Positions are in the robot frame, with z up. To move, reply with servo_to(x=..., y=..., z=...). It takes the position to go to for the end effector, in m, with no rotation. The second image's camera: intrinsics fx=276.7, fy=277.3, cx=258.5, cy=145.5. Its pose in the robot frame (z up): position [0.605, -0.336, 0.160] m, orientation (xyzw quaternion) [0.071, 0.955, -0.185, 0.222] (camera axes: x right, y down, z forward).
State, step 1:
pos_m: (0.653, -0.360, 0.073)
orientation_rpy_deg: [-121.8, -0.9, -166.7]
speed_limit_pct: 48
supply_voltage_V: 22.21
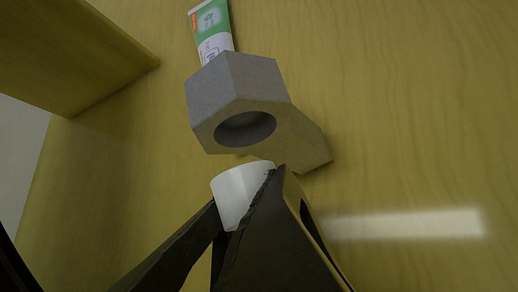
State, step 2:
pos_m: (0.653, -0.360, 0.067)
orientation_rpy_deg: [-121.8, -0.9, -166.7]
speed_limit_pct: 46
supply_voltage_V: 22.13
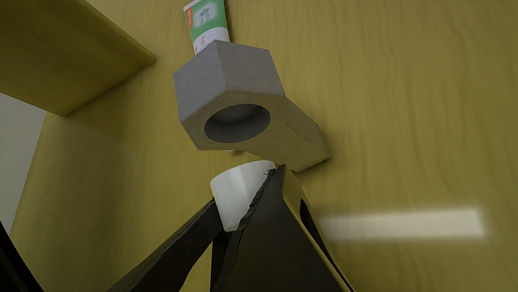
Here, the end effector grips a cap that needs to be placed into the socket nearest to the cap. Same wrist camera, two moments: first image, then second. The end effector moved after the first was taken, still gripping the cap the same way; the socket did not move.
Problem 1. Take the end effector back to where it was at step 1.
servo_to(x=0.653, y=-0.360, z=0.073)
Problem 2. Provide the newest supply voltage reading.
22.13 V
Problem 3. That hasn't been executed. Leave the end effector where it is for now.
servo_to(x=0.653, y=-0.360, z=0.067)
